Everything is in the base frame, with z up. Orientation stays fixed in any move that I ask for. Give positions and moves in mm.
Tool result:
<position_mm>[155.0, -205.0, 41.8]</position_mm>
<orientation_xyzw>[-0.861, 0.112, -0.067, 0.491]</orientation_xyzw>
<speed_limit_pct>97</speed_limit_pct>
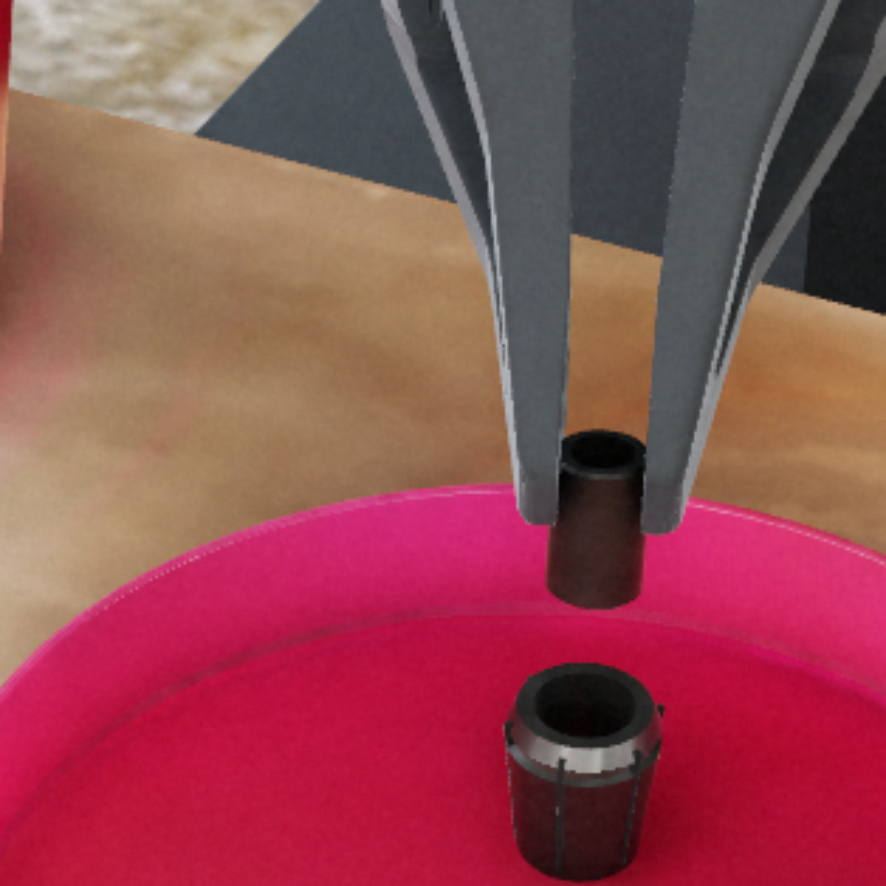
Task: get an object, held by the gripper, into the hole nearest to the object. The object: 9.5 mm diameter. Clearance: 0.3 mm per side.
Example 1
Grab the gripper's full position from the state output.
[155.0, -205.0, 41.8]
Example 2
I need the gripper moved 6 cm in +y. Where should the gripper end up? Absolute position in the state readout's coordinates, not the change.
[155.0, -145.0, 41.8]
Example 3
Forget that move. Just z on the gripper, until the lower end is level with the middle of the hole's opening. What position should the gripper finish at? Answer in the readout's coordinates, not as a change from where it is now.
[155.0, -205.0, 28.3]
